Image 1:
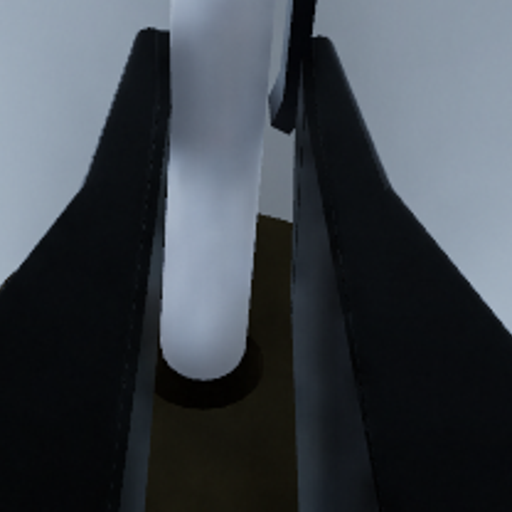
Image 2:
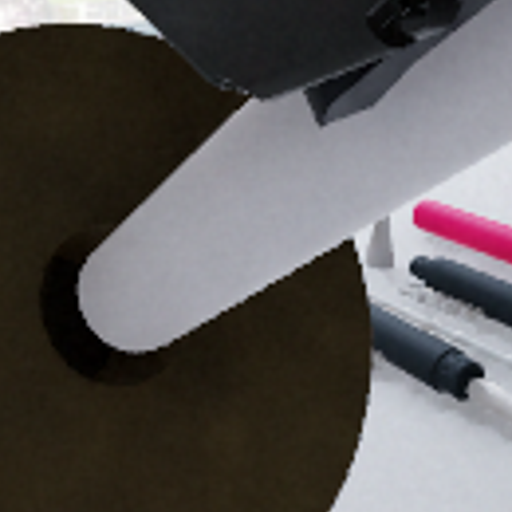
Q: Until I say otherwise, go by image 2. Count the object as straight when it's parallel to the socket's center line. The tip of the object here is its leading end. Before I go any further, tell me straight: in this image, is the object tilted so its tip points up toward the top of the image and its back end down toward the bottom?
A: No
